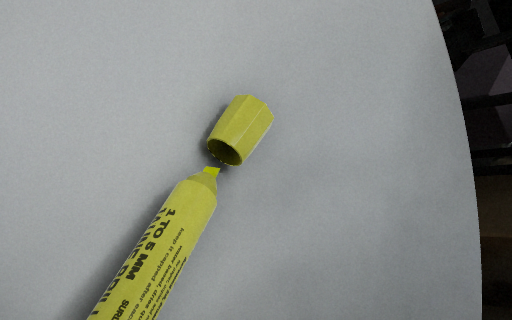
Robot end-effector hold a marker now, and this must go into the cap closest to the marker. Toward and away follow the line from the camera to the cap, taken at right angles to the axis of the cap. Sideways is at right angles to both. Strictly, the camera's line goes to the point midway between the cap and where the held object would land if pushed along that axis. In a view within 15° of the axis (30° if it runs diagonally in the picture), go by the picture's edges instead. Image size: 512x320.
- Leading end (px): (215, 166)
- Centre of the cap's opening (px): (223, 152)
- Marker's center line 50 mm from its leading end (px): (151, 274)
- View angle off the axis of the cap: 63 deg
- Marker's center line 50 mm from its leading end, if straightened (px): (135, 279)
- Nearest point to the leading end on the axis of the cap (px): (214, 166)
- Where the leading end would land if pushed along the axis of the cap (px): (225, 152)
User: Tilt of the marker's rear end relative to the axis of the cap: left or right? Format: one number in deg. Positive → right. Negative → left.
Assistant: +4
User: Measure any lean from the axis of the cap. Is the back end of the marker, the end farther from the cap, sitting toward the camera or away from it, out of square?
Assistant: Toward the camera
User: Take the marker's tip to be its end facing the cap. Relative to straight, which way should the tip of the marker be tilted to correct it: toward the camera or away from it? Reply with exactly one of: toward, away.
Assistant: toward
